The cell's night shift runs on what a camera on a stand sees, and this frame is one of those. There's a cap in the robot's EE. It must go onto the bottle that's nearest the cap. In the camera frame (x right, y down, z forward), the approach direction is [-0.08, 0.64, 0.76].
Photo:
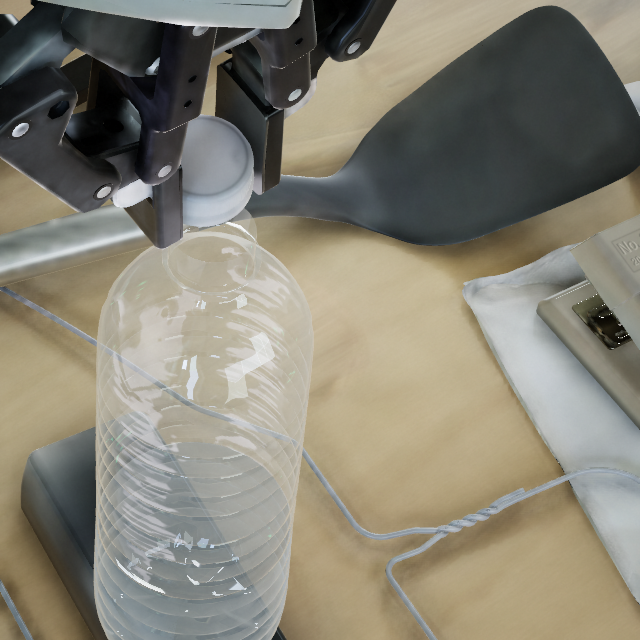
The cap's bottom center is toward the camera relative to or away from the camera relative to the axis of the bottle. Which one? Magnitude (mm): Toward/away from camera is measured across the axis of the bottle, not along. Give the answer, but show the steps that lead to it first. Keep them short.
Bottom at (199, 180), bottle at (211, 253)
Gap along the axis ≈ 28.3 mm
Pushed straight on, it lands at (196, 251)
Its miss has a component of 1.2 px away from the camera
Scale that way ≈ 2.73 px/mm
Offset = 1.2 / 2.73 = 0.4 mm
Answer: Away, 0.4 mm
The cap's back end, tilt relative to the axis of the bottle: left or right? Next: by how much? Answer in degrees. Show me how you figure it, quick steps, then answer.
Bottom at (199, 180)
10 mm back along its center line: (201, 161)
If it were straight, that would be at (201, 153)
The difference has a component of 1.2 px right
At about 3.84 px/mm, that's 1.2 / 3.84 = 0.3 mm
Its back end leans asin(0.3 / 10) = 2° that way, so its bottom points left
Answer: Right, 2°
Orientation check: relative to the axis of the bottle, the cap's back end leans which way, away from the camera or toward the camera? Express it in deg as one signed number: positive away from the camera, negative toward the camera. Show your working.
Bottom at (199, 180)
10 mm back along its center line: (201, 161)
If it were straight, that would be at (201, 153)
The difference has a component of 6.4 px toward the camera
At about 2.76 px/mm, that's 6.4 / 2.76 = 2.3 mm
Its back end leans asin(2.3 / 10) = 13° that way, so its bottom points away from the camera
Answer: -13
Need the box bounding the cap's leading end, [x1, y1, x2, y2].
[146, 134, 252, 226]
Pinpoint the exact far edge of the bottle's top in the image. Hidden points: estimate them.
(213, 215)
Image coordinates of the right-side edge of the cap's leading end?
(253, 184)
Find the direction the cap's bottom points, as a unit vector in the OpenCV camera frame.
[-0.10, 0.44, 0.89]
